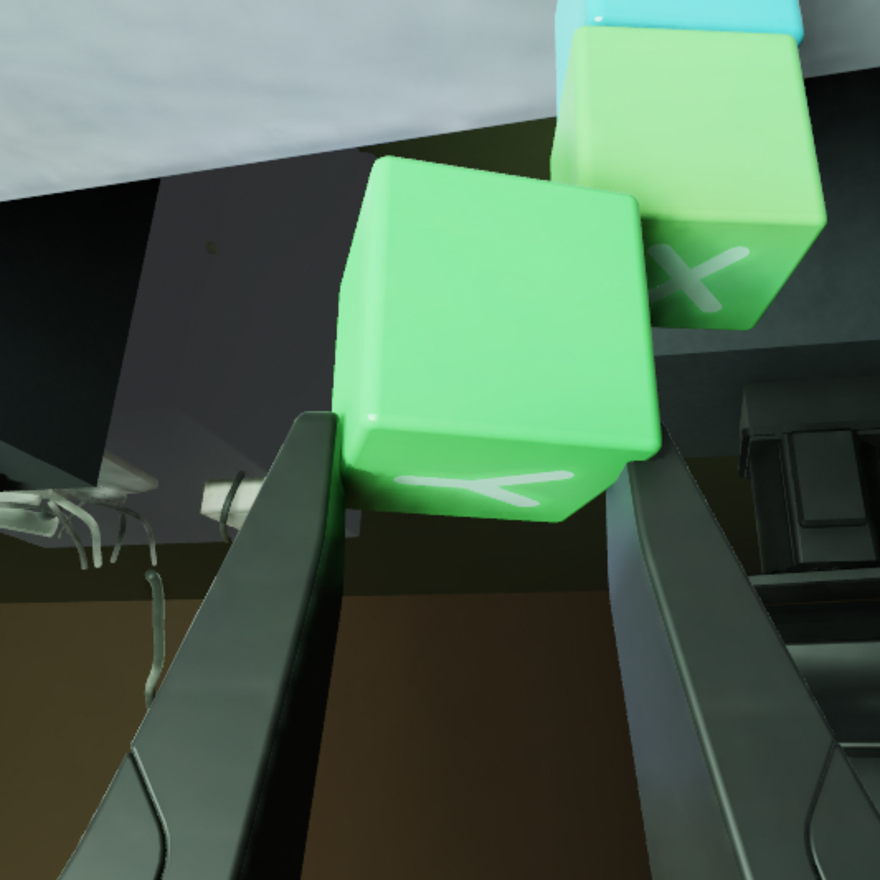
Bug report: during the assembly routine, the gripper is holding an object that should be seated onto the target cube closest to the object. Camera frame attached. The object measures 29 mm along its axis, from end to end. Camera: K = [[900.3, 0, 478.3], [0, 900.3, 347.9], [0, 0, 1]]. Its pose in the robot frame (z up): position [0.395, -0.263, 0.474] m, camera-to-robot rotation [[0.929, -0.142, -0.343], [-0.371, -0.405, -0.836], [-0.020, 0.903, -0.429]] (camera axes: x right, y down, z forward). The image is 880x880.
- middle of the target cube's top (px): (677, 280)
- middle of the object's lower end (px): (478, 243)
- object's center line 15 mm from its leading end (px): (478, 358)
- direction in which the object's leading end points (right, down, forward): [-0.01, -0.90, 0.43]
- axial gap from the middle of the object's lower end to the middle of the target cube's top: 1.4 mm
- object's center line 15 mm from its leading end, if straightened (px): (475, 358)
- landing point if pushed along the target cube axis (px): (478, 232)
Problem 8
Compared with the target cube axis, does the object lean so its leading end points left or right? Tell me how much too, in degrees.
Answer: 1° left
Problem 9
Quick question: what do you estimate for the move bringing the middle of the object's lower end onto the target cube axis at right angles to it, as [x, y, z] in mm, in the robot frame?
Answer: [20.0, -19.2, 0.0]
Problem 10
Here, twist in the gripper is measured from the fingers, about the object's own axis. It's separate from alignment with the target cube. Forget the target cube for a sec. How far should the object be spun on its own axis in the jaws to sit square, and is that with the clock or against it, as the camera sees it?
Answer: 13 degrees against the clock
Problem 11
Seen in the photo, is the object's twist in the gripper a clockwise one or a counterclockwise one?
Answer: It's a clockwise twist.
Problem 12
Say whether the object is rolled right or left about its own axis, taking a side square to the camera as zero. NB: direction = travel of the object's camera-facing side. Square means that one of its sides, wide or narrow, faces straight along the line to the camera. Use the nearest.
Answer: right
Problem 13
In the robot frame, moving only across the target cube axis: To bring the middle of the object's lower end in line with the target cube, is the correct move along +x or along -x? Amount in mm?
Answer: 20.0 mm +x
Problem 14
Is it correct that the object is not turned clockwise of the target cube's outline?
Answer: No
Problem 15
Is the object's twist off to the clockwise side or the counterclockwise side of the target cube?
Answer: clockwise
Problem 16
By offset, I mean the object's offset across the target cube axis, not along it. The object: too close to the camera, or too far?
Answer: Too close
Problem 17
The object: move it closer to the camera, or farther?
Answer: Farther
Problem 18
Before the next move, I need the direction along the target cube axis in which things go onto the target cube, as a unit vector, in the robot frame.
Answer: [0.00, 0.00, -1.00]
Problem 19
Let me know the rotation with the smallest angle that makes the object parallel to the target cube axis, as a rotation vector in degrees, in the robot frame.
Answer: [-1, -1, 0]
